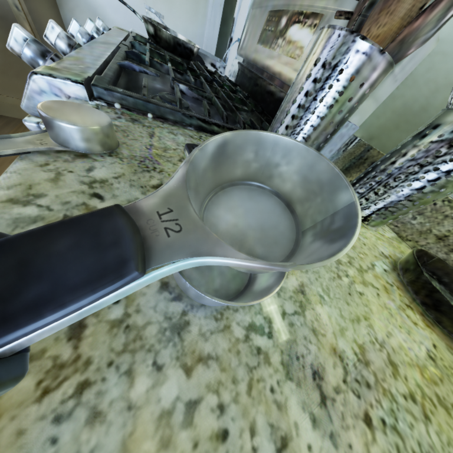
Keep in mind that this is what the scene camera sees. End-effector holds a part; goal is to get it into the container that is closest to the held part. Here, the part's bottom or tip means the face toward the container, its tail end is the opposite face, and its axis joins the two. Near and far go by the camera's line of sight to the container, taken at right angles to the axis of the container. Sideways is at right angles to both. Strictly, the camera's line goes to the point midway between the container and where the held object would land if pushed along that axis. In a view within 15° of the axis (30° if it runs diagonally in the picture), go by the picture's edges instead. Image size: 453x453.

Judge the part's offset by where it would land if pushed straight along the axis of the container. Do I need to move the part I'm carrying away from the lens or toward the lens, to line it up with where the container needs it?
I need to move it toward the lens.
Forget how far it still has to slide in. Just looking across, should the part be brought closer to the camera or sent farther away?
closer
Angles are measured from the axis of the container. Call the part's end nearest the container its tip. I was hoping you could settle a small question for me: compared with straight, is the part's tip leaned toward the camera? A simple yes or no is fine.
No
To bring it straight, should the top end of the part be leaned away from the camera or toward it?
Lean it 15 degrees away from the camera.
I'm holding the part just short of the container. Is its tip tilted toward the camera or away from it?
Away from the camera.
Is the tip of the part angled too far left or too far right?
Too far right
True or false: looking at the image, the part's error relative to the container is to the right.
True
